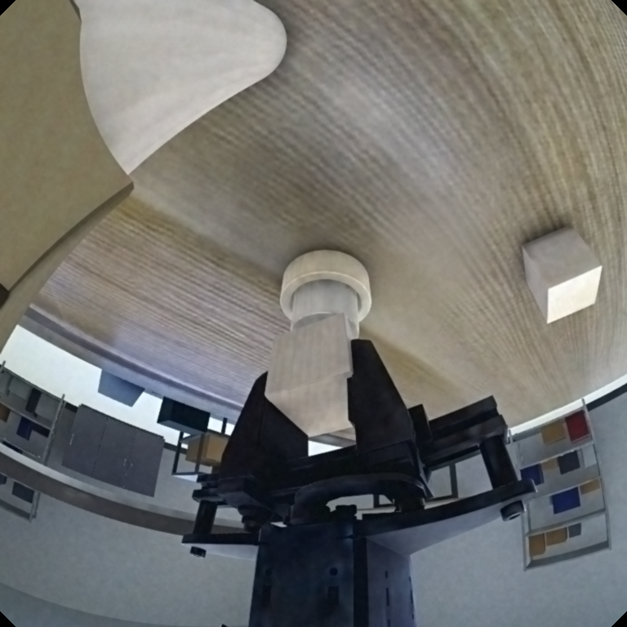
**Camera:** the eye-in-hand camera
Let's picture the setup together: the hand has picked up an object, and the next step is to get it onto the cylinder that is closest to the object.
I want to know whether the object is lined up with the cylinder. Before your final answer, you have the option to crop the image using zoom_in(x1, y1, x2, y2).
zoom_in(250, 290, 410, 450)
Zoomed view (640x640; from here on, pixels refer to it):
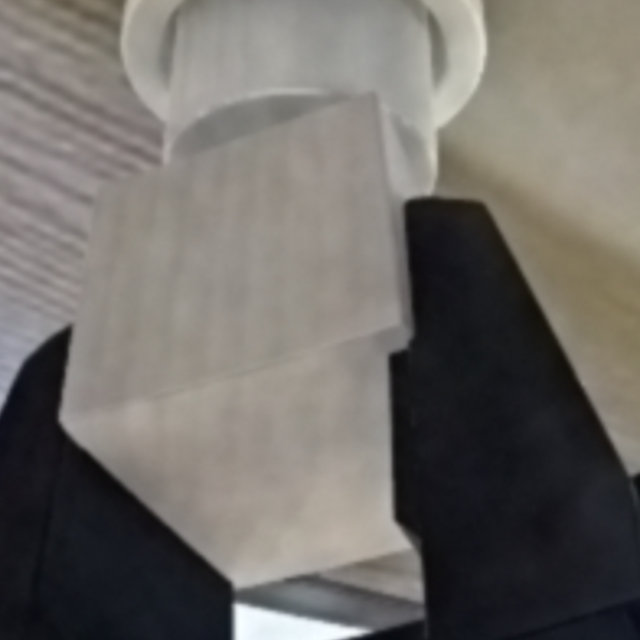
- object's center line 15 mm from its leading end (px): (293, 354)
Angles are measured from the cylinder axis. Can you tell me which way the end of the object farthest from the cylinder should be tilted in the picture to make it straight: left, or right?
Left
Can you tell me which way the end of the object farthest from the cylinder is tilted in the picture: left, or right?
Right
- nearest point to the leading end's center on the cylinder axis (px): (297, 247)
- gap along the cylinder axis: 8.5 mm
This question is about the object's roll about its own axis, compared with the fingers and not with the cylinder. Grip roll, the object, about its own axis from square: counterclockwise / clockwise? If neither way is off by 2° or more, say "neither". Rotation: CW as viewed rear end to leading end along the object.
clockwise
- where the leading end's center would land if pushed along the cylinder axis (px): (293, 176)
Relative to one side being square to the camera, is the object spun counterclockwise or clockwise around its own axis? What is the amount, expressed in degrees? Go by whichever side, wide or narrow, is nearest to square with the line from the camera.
22° counterclockwise
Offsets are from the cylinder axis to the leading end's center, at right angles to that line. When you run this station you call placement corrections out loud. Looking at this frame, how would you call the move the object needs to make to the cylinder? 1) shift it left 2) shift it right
2
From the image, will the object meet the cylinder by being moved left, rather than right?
No
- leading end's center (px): (291, 244)
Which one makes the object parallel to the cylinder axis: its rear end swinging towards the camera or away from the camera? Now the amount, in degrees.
15° away
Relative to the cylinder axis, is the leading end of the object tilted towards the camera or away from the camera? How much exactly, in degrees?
15° away
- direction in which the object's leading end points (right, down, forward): [0.01, -0.58, 0.81]
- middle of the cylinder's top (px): (299, 179)
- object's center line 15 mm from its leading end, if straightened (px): (286, 378)
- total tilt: 16°
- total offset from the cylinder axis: 0.9 mm
